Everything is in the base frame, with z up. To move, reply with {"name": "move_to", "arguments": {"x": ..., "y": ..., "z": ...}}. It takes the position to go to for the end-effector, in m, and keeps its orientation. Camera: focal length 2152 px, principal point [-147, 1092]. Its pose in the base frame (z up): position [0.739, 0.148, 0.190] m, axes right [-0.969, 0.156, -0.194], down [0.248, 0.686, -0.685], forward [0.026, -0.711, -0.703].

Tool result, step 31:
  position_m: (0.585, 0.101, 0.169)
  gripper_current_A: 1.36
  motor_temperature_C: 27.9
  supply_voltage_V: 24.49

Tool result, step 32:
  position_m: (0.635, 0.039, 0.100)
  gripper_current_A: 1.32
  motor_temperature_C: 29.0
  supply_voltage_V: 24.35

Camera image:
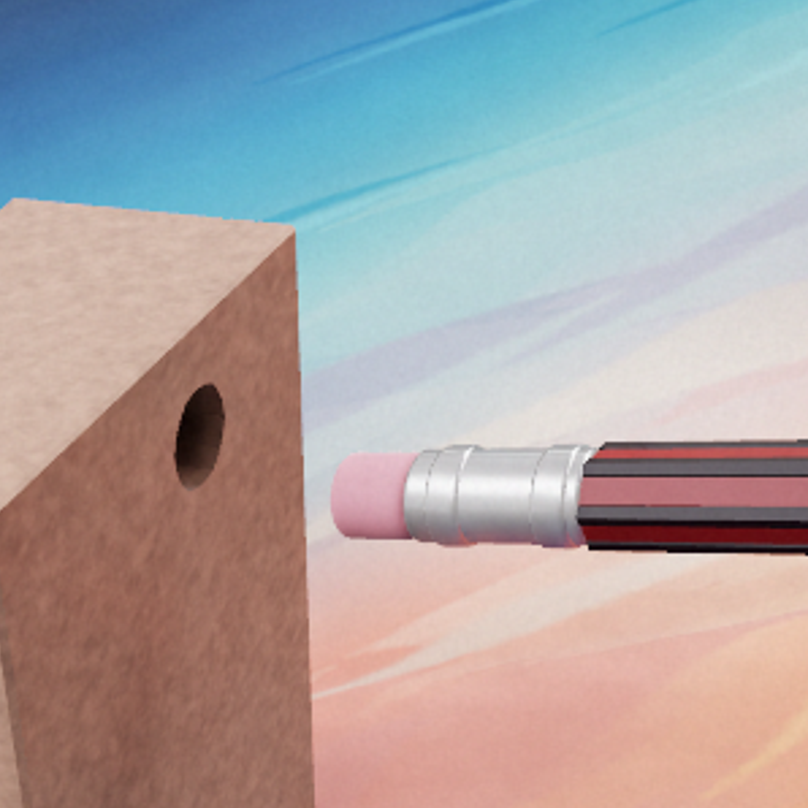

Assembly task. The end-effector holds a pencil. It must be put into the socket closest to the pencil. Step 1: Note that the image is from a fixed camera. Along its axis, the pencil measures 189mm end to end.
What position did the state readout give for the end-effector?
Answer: (0.635, 0.039, 0.100)

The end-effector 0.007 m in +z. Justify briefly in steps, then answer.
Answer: Now at (0.635, 0.039, 0.100)
Move by (0.000, 0.000, 0.007)
x: 0.635 + 0.000 = 0.635
y: 0.039 + 0.000 = 0.039
z: 0.100 + 0.007 = 0.107
Answer: {"name": "move_to", "arguments": {"x": 0.635, "y": 0.039, "z": 0.107}}

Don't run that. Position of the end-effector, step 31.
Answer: (0.585, 0.101, 0.169)

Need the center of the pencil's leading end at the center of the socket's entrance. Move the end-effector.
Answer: {"name": "move_to", "arguments": {"x": 0.644, "y": 0.026, "z": 0.102}}

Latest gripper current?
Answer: 1.32 A
